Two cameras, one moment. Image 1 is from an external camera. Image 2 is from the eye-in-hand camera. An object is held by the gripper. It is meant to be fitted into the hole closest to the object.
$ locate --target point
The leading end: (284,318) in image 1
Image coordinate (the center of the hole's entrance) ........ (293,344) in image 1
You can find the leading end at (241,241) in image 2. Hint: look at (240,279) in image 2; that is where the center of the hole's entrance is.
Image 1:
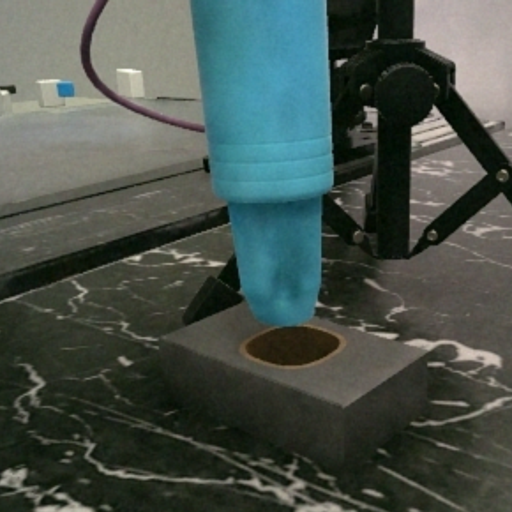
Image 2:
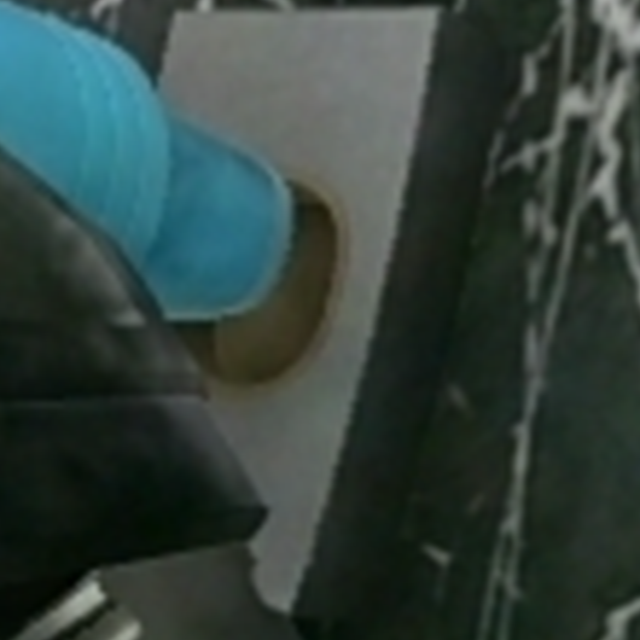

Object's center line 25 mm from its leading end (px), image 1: (277,231)
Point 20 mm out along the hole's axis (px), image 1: (290,281)
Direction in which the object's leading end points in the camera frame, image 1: [0.04, 0.93, 0.37]
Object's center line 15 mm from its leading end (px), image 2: (166,221)
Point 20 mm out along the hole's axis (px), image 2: (149,248)
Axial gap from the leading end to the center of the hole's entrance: 11.7 mm
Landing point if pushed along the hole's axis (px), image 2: (291,259)
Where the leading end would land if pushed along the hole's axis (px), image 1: (285,355)

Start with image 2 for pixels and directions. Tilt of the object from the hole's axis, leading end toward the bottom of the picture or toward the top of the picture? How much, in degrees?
3° up

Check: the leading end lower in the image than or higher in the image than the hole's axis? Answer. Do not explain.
Higher

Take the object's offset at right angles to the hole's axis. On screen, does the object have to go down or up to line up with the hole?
Down

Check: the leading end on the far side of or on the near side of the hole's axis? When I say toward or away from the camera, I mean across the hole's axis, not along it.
Near side

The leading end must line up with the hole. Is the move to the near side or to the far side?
Far side
